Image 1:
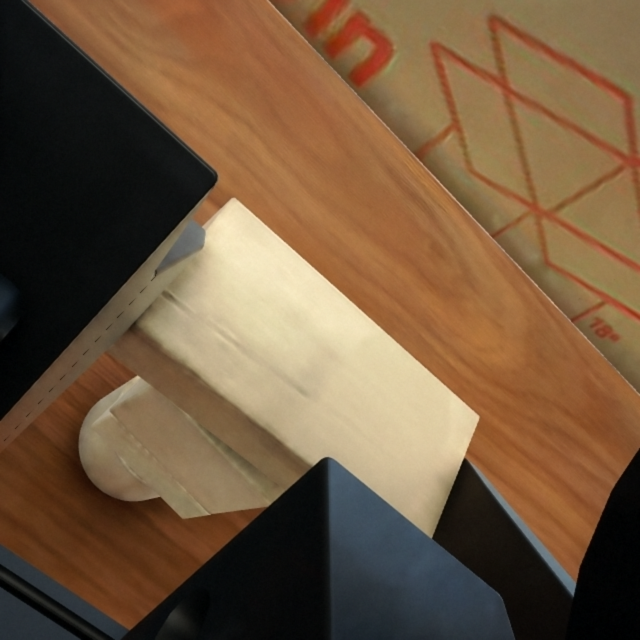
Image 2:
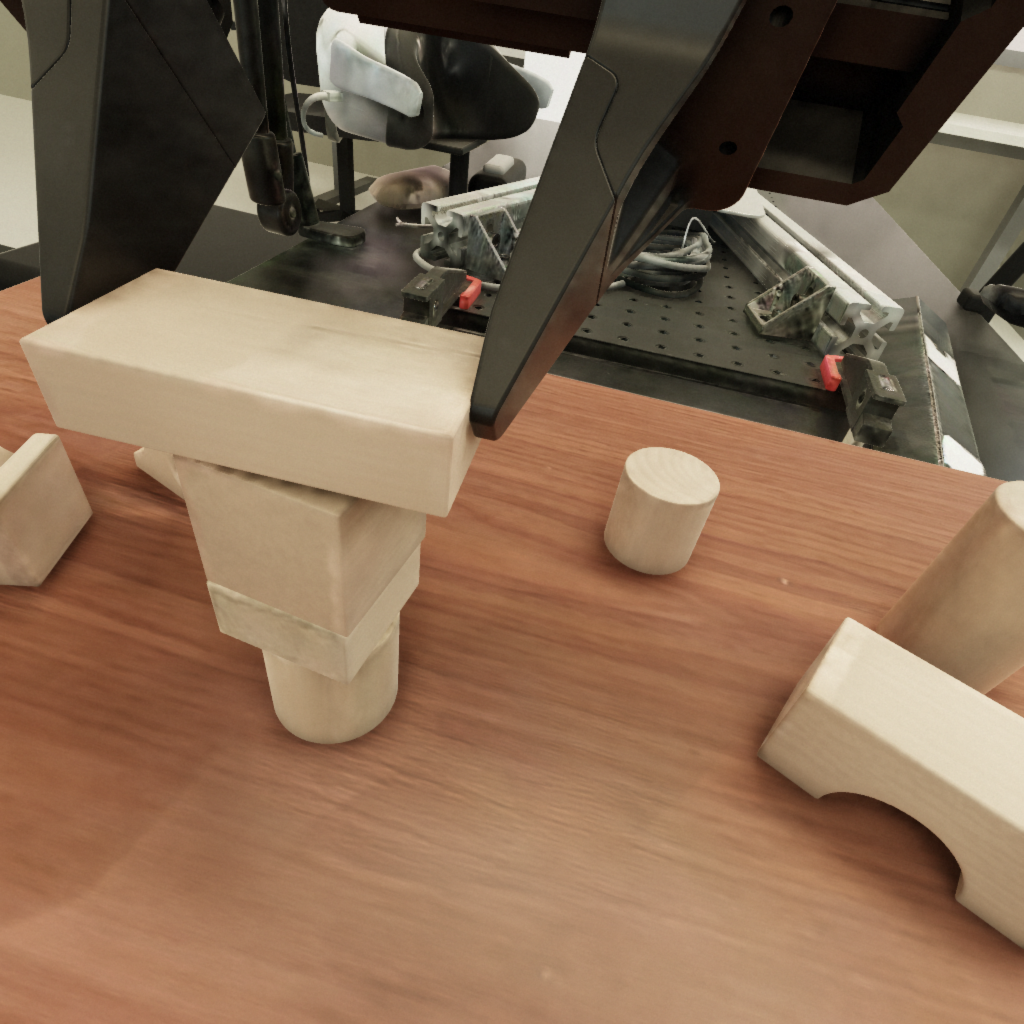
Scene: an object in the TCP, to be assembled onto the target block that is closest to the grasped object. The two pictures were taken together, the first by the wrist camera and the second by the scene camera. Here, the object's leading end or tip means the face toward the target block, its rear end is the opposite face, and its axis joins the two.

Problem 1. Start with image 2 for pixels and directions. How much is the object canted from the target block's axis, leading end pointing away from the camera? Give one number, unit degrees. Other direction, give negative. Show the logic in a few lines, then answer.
If it were straight, the object would be seen about 58° from end-on
It's seen about 57° from end-on
Its rear end leans 58 - 57 = 1° nearer to the camera, so its leading end points further from the camera
=> +1
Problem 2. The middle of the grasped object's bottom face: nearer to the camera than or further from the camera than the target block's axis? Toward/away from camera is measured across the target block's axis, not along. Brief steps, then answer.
Image 2: leading end at [293, 420], target block at [312, 435]
Image 1: leading end at [286, 394], target block at [267, 388]
Let g be the gap along the axis, d the offset away from image 2's camera, and s the offset to the right in image 2
s ≈ -2.7 mm
In image 2 it looks 2.6 mm out along the axis: 0.83 g + 0.56 d + 0.01 s = 2.6
In image 1 it looks 2.4 mm across the axis (down is positive): 0.88 d - 0.48 s = 2.4
Solving: g = 2.3 mm, d = 1.3 mm
=> Further
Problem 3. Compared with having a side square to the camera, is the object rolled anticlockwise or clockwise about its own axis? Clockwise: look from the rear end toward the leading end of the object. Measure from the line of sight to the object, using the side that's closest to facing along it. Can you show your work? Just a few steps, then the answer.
Across its leading end, its midline runs from [122, 381] to [472, 461]
Square to the camera, that would run from [77, 437] to [471, 407]
So it's rolled about 31° clockwise
=> Clockwise
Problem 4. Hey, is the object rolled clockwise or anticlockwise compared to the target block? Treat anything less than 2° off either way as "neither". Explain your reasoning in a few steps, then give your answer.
Across its leading end, its midline runs from [122, 381] to [472, 461]
Matched to the target block, that would run from [140, 370] to [463, 476]
So it's rolled about 8° anticlockwise
=> Anticlockwise
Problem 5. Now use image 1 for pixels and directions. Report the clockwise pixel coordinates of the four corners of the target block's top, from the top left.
[259, 276], [364, 391], [276, 509], [154, 384]
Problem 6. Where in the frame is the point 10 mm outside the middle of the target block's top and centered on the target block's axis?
[295, 376]
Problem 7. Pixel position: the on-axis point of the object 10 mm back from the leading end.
[316, 382]
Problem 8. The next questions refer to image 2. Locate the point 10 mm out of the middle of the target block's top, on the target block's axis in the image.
[306, 381]
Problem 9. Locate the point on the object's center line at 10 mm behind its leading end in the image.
[285, 365]
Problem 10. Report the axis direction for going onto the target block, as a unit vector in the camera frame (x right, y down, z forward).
[-0.13, 0.76, 0.64]
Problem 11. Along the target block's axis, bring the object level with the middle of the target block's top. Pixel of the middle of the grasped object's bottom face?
[294, 432]
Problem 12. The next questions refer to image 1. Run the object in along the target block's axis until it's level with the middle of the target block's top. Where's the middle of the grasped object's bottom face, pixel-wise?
[280, 397]
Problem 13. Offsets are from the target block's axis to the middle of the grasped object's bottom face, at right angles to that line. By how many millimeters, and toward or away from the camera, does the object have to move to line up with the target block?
1.8 mm toward the camera.
